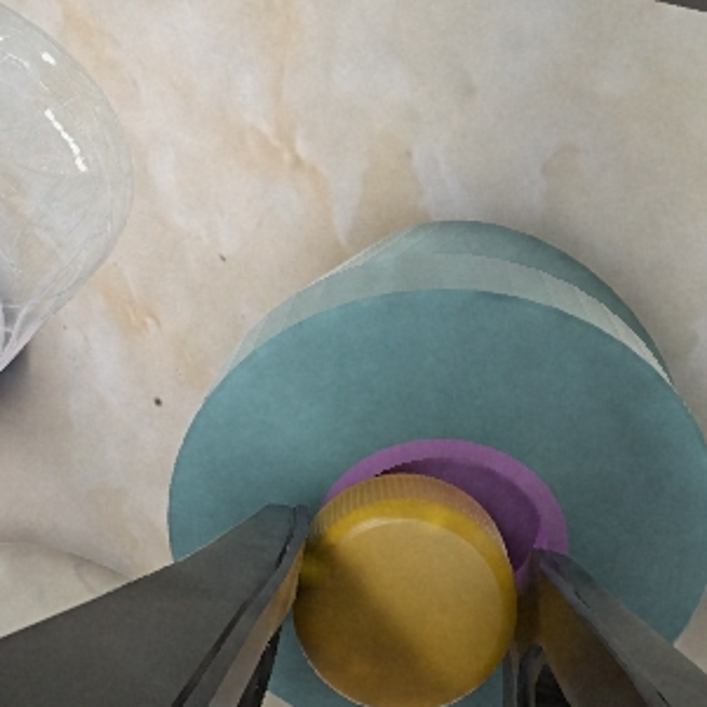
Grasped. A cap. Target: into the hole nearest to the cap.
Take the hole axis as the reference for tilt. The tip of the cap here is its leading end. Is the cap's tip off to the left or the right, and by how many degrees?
The left, 3.7°
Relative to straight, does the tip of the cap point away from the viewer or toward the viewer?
away
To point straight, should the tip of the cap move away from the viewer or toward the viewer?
toward
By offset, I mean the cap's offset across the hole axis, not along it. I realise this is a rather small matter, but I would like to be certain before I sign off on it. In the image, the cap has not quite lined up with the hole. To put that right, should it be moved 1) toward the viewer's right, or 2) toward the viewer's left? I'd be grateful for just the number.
1
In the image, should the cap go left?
No
